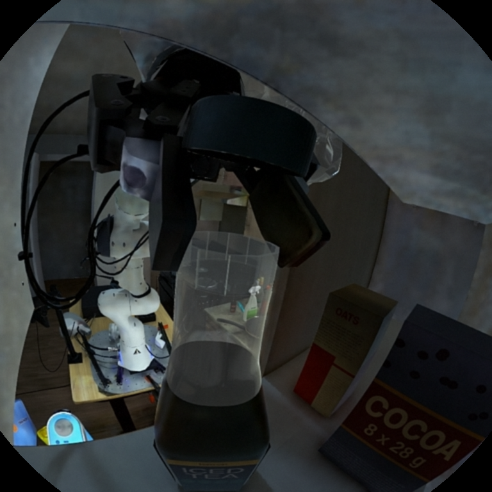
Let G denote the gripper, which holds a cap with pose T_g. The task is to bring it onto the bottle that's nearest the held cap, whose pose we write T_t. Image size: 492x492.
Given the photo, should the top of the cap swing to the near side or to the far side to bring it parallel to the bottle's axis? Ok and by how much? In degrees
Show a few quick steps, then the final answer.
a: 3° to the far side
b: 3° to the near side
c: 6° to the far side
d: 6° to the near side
Bottom at (243, 162)
10 mm back along its center line: (250, 133)
If it were straight, that would be at (247, 133)
The difference has a component of 0.9 px to the near side
At about 0.88 px/mm, that's 0.9 / 0.88 = 1.0 mm
Its top leans asin(1.0 / 10) = 6° that way, so its bottom points to the far side
So: c

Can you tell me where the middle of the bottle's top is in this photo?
(229, 241)

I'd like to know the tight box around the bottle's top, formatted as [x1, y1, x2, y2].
[178, 230, 278, 256]

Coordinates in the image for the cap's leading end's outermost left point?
(182, 150)

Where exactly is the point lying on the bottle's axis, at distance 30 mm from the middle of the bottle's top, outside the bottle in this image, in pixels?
(241, 153)

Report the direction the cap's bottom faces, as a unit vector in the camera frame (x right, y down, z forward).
[-0.23, 0.92, 0.32]

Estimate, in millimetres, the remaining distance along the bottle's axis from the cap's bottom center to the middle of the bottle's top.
26.9 mm

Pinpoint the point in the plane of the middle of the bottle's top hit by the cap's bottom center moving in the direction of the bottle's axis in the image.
(232, 242)

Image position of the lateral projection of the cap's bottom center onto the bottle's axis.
(240, 162)
